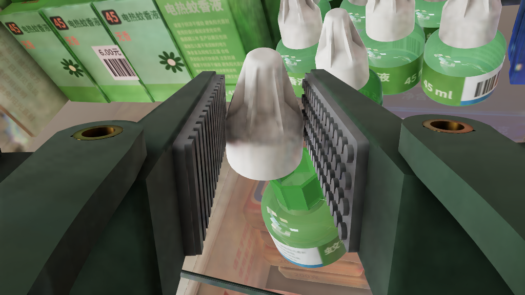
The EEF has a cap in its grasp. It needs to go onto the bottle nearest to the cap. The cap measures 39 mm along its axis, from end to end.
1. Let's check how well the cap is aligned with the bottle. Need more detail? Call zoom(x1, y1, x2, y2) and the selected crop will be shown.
zoom(160, 30, 390, 260)
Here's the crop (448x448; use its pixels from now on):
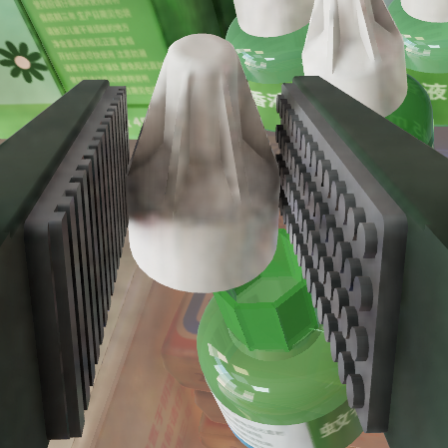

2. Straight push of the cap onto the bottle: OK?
Not yet. Swing the cap's top 15 degrees to the left, pivoting on its leading end. Move the cap 8 mm to the right and 3 mm away from the viewer. Then guide it straight on.
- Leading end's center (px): (203, 237)
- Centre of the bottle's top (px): (259, 267)

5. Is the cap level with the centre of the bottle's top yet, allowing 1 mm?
No
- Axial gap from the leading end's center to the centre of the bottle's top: 17 mm
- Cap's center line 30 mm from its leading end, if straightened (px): (154, 114)
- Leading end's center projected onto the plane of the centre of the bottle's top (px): (224, 290)
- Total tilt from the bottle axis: 15 degrees
